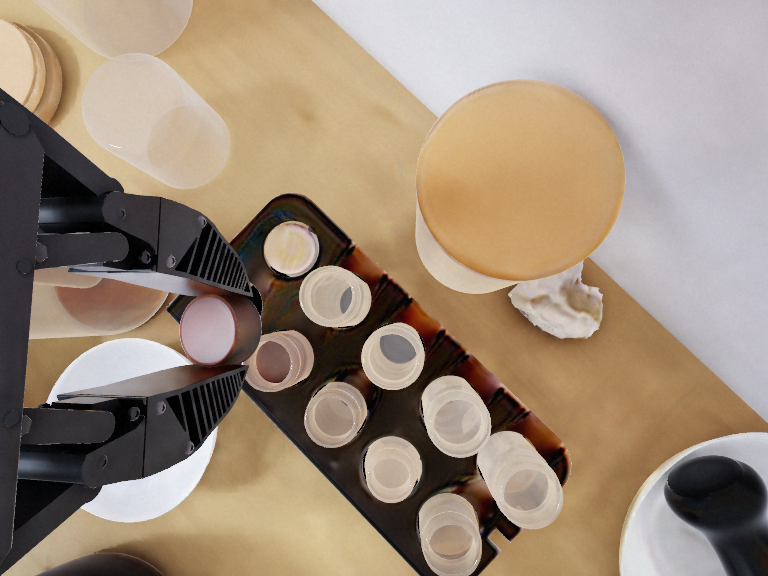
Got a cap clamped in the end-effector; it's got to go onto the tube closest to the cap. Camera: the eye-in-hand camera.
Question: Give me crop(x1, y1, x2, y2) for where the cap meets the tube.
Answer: crop(150, 220, 370, 440)
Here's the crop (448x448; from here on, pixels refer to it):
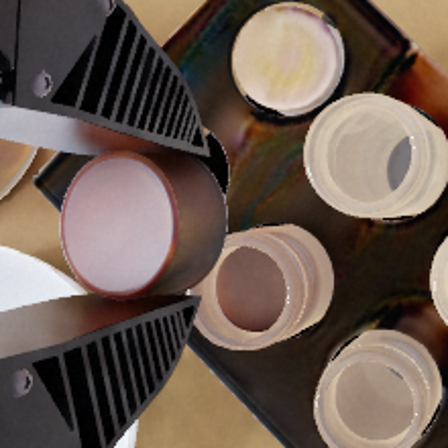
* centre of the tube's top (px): x=239, y=293
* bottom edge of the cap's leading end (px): x=175, y=295
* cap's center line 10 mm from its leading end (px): x=134, y=223
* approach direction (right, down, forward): [0.07, 0.07, 1.00]
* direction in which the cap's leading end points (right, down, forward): [0.33, 0.07, 0.94]
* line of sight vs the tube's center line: 20 deg
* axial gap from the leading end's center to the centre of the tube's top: 14.9 mm
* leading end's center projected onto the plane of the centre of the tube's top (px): x=194, y=220
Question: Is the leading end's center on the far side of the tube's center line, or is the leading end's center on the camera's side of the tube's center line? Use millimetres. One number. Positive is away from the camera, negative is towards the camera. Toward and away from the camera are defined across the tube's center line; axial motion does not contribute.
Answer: 7.8
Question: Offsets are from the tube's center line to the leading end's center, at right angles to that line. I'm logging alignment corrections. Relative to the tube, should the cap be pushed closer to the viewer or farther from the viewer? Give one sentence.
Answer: It should be pushed closer to the viewer.
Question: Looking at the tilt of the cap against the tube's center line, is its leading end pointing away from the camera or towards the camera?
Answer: towards
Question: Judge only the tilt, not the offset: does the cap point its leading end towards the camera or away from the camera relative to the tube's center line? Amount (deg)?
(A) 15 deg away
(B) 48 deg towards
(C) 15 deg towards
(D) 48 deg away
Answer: C
